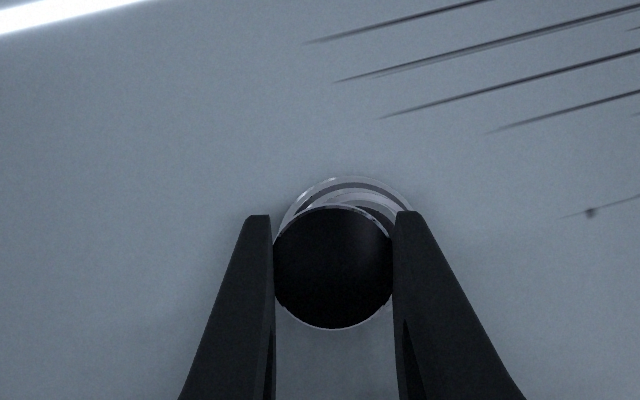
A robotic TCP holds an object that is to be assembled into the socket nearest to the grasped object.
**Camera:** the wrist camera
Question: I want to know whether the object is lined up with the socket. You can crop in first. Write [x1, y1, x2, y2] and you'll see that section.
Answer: [170, 40, 480, 350]
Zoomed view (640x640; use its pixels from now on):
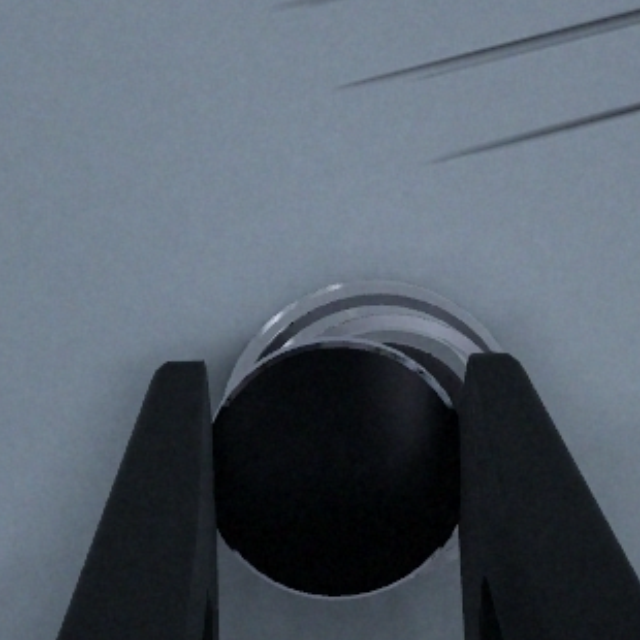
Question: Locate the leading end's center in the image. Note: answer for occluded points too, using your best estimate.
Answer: (335, 462)
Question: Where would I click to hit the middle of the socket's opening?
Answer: (386, 450)
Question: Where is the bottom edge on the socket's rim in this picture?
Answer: (385, 567)
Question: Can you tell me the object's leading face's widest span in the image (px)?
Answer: 261
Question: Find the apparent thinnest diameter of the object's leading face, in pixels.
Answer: 251
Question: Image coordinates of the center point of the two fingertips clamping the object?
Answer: (336, 400)
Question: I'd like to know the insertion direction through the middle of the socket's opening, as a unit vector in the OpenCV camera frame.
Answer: [-0.13, -0.17, 0.98]
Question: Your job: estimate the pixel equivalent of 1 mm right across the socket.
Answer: 10.7
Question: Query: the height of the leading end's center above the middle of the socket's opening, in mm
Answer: 22.1
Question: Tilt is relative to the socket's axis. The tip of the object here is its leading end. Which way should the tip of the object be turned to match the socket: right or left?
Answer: Left
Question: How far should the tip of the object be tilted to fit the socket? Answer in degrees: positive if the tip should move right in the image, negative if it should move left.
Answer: -6°
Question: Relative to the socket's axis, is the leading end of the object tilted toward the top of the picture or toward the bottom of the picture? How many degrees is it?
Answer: 0 deg
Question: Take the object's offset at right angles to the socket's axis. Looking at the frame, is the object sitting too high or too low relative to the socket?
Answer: Too high
